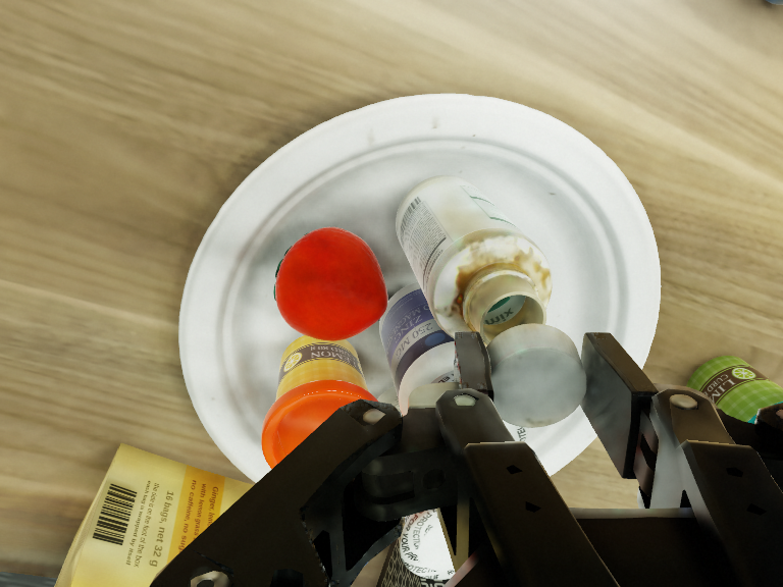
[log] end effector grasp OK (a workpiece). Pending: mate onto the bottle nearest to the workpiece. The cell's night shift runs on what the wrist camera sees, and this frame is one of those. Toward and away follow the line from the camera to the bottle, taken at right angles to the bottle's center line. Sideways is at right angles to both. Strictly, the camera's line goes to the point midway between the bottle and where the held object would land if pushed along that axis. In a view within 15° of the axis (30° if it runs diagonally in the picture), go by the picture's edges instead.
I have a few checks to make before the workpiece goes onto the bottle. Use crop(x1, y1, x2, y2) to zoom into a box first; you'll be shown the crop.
crop(380, 260, 580, 460)
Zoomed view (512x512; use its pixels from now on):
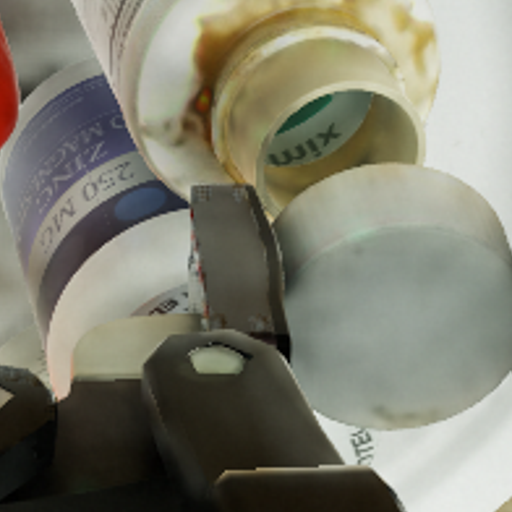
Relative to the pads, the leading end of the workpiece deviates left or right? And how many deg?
1° left
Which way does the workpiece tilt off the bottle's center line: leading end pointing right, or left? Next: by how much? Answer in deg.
9° right
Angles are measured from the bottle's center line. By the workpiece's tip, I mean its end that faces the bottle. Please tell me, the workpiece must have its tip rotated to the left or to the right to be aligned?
To the left.
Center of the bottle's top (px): (341, 161)
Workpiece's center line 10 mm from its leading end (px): (398, 325)
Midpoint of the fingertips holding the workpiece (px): (378, 266)
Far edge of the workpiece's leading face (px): (435, 352)
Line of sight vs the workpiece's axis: 37°
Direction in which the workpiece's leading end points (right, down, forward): [0.01, -0.49, 0.87]
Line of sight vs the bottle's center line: 36°
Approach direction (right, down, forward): [-0.16, -0.45, 0.88]
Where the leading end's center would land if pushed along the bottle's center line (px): (318, 172)
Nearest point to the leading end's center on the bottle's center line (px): (406, 256)
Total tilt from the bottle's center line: 10°
